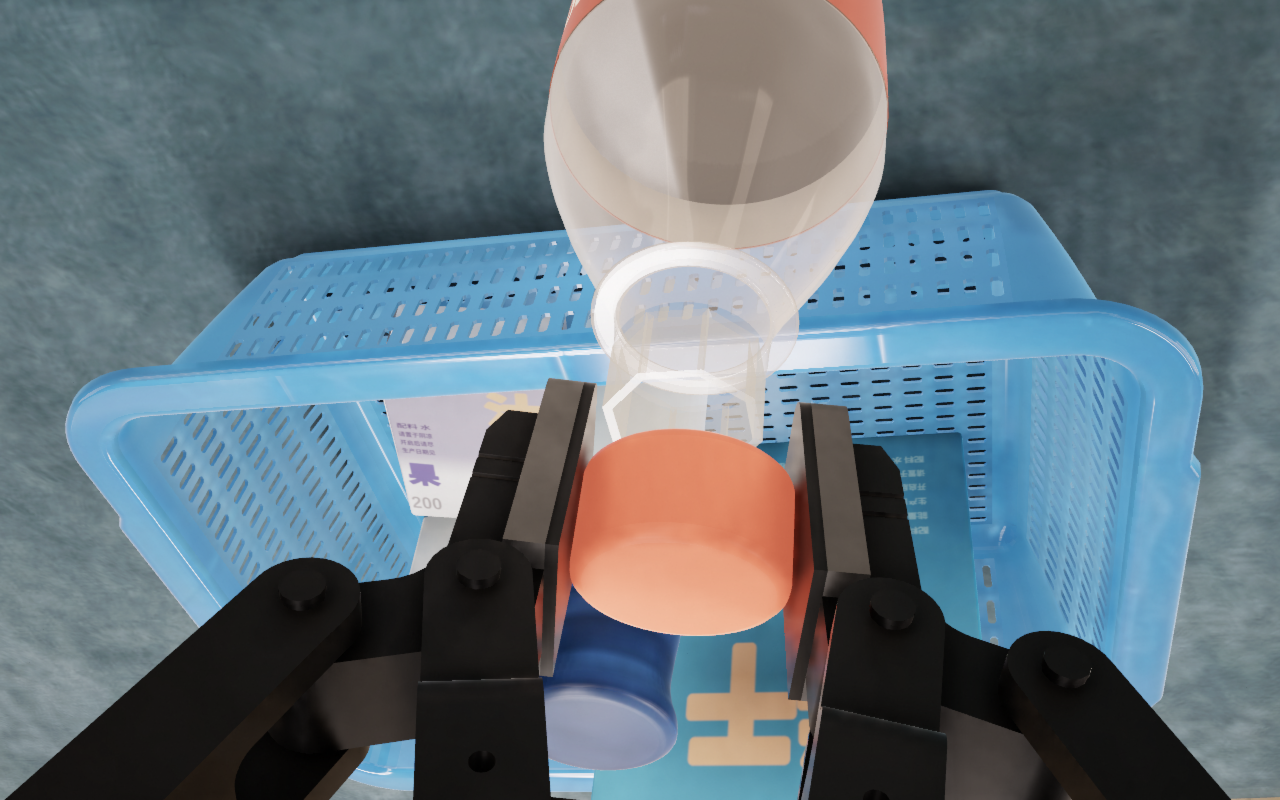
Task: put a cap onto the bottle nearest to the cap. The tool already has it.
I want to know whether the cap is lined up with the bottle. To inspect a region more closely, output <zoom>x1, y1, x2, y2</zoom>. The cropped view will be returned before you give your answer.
<zoom>510, 220, 940, 650</zoom>
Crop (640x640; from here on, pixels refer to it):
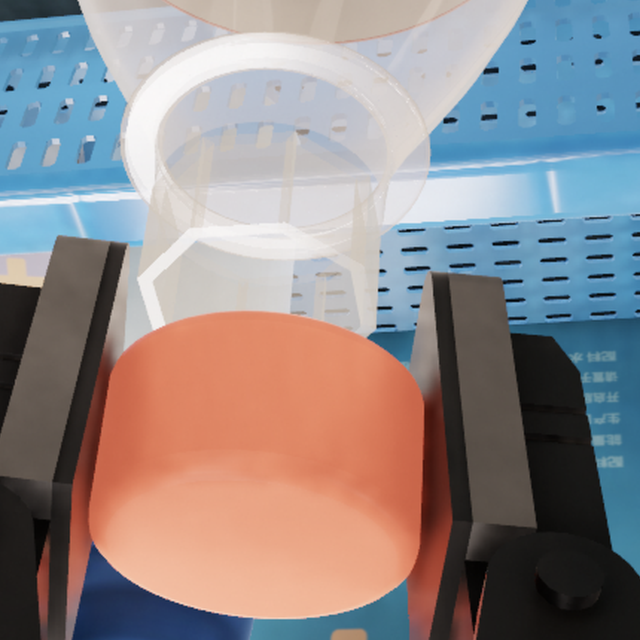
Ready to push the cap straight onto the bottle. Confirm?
No. Swing the cap's rear end 7° closer to the camera, pivoting on its leading end. Move the cap 1.7 mm left and 3.2 mm farther from the camera. Then slide it straight on.
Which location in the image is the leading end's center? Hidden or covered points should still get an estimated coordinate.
(266, 391)
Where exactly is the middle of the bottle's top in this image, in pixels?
(257, 305)
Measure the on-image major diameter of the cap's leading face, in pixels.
314
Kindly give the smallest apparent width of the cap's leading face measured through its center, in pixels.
166
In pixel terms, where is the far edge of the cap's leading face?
(259, 469)
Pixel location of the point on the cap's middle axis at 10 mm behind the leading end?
(257, 486)
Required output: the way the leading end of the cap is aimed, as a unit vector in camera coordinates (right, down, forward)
[0.10, -0.81, 0.58]
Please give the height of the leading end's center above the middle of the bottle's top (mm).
13.4
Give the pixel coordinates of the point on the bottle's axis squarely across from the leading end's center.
(246, 411)
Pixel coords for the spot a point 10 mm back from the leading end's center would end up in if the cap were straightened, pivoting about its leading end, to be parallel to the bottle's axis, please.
(258, 478)
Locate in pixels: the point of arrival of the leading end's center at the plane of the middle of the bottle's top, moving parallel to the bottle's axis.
(276, 285)
